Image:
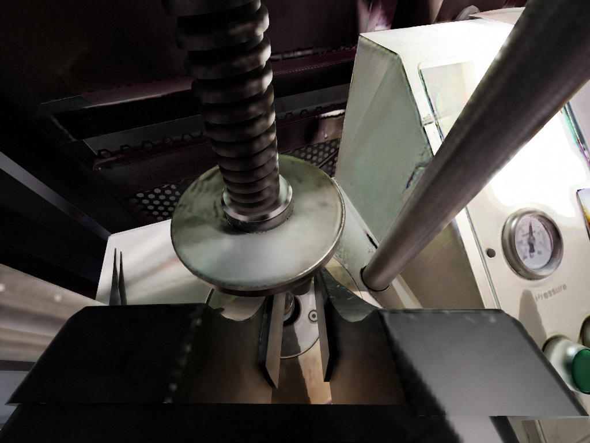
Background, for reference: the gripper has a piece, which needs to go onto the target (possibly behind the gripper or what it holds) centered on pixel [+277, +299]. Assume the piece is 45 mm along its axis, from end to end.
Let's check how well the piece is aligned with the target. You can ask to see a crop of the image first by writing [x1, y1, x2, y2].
[260, 220, 370, 330]
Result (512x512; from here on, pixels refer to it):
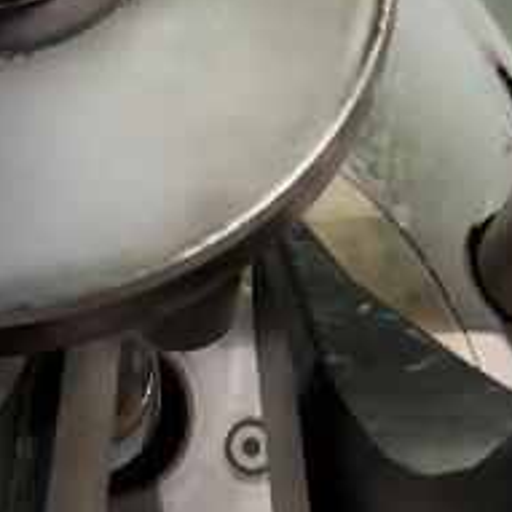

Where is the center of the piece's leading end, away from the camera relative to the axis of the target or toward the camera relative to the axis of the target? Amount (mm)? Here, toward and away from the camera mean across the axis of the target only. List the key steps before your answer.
Leading end at (182, 299), target at (82, 370)
Gap along the axis ≈ 11.0 mm
Pushed straight on, it lands at (181, 323)
Its miss has a component of 31.9 px away from the camera
Scale that way ≈ 6.2 px/mm
Offset = 31.9 / 6.2 = 5.1 mm
Answer: 5.1 mm away

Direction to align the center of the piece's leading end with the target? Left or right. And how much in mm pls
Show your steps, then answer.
Leading end at (182, 299), target at (82, 370)
Gap along the axis ≈ 11.0 mm
Pushed straight on, it lands at (181, 323)
Its miss has a component of 105.0 px right
Scale that way ≈ 6.18 px/mm
Offset = 105.0 / 6.18 = 17.0 mm
Answer: 17.0 mm left

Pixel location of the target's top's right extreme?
(157, 358)

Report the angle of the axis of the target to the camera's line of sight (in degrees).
17

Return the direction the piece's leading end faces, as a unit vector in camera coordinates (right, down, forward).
[0.02, 0.69, 0.72]

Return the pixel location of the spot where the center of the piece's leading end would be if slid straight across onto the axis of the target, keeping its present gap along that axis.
(76, 348)
